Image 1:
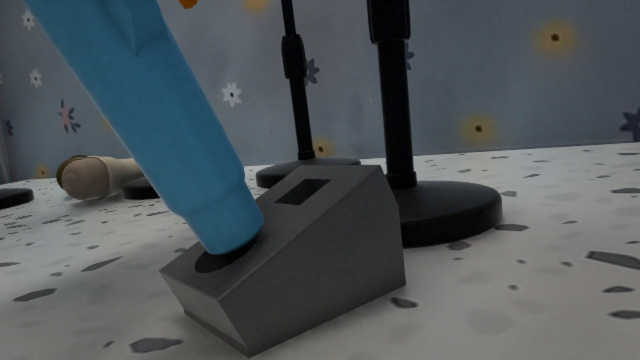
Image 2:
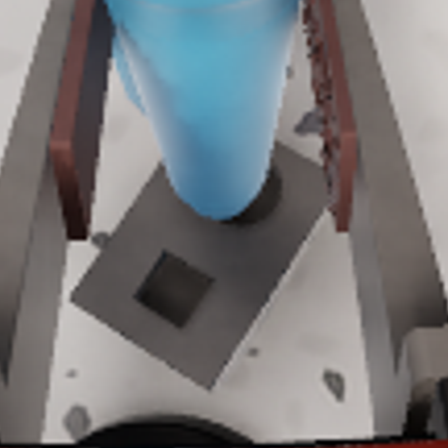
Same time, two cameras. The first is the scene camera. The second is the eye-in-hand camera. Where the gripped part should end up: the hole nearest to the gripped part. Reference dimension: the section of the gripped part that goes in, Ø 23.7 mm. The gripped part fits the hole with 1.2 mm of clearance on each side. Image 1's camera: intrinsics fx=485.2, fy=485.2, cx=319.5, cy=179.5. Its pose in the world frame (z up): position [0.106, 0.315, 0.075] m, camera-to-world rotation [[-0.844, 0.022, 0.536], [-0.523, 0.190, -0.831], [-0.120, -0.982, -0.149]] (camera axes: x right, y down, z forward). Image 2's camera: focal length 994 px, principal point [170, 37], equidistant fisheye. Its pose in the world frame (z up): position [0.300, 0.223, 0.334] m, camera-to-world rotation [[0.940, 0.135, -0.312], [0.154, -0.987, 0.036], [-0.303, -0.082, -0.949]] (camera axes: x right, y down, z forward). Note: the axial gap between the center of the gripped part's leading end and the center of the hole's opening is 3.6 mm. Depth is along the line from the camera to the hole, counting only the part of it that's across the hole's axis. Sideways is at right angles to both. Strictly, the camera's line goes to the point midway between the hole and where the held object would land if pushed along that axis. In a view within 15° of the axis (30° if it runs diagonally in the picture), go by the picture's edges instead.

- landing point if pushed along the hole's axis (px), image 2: [219, 187]
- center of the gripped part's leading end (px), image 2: [219, 184]
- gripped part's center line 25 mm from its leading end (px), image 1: [201, 178]
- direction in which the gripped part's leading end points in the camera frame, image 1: [0.44, 0.84, 0.34]
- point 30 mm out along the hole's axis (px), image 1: [184, 179]
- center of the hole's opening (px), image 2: [240, 185]

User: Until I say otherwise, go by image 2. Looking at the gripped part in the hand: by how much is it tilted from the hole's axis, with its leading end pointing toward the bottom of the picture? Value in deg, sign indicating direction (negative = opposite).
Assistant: 0.7
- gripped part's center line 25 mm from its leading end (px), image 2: [217, 162]
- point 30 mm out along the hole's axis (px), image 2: [238, 160]
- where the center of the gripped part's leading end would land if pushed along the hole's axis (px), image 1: [242, 245]
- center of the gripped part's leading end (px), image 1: [237, 236]
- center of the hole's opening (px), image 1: [227, 249]

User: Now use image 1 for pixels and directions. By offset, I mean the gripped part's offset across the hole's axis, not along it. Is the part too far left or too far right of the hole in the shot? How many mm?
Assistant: Right, 5 mm
